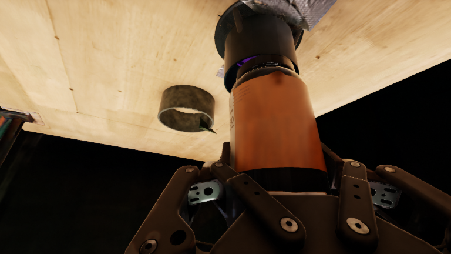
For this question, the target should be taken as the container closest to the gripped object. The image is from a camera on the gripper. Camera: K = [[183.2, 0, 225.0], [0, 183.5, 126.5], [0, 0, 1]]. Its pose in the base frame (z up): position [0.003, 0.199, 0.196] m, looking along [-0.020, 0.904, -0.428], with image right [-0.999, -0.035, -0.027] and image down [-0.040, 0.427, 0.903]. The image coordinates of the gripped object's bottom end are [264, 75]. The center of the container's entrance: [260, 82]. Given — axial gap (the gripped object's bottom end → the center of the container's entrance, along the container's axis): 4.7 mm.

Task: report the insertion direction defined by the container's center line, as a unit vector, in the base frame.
[0.00, 0.00, -1.00]
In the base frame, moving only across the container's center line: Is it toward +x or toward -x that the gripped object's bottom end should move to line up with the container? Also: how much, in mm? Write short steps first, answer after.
Move to the right ≈ -4.4 mm, along [-0.97, -0.26, 0.00]
Move away from the viewer ≈ 16.1 mm, along [-0.26, 0.97, 0.00]
x: -4.4 × -0.97 + 16.1 × -0.26 = 0.1 mm
Answer: 0.1 mm +x
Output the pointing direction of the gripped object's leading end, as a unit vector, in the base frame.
[0.02, 0.00, -1.00]
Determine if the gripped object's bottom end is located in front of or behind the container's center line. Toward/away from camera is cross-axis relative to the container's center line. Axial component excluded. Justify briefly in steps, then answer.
Leading end at [264, 75], container at [260, 82]
Gap along the axis ≈ 4.7 mm
Pushed straight in, it lands at [263, 71]
Its miss has a component of 10.2 px toward the viewer
Scale that way ≈ 0.63 px/mm
Offset = 10.2 / 0.63 = 16.2 mm
Answer: In front
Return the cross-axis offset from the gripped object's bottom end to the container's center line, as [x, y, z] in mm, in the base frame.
[0.1, 16.7, 0.0]
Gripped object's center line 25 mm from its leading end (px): [266, 96]
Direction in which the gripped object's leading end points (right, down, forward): [0.01, -0.90, 0.43]
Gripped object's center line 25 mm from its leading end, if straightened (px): [265, 96]
